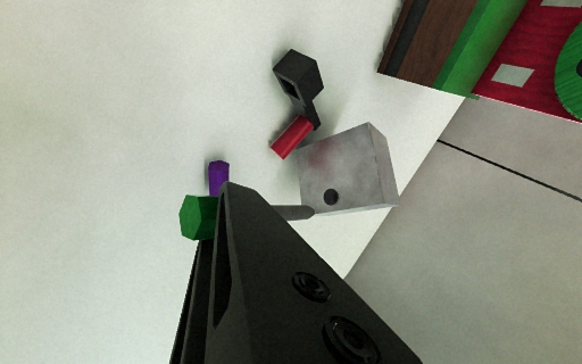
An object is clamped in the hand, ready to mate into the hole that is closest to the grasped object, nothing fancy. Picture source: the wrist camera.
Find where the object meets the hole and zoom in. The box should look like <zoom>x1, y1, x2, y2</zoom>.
<zoom>250, 130, 370, 250</zoom>
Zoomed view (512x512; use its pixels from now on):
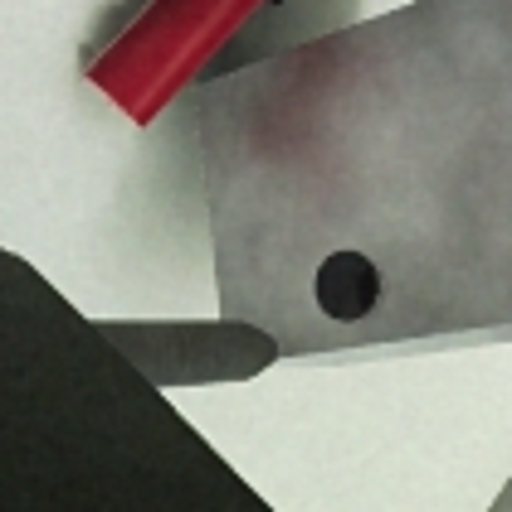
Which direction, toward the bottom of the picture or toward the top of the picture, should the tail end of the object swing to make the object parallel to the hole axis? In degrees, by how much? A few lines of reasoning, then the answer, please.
Leading end at (265, 350)
20 mm back along its center line: (169, 354)
If it were straight, that would be at (170, 349)
The difference has a component of 4.9 px toward the bottom of the picture
At about 8.51 px/mm, that's 4.9 / 8.51 = 0.6 mm
Its tail end leans asin(0.6 / 20) = 2° that way, so its leading end points toward the top of the picture
=> 2° up
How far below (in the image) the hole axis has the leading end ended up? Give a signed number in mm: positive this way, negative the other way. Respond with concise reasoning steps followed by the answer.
Leading end at (265, 350), hole at (346, 285)
Gap along the axis ≈ 20.1 mm
Pushed straight in, it lands at (339, 351)
Its miss has a component of 66.3 px toward the bottom of the picture
Scale that way ≈ 6.61 px/mm
Offset = 66.3 / 6.61 = 10.0 mm
=> 10.0
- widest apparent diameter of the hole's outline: 72 px
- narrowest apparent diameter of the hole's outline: 64 px
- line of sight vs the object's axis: 34°
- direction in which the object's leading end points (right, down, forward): [0.64, 0.08, 0.77]
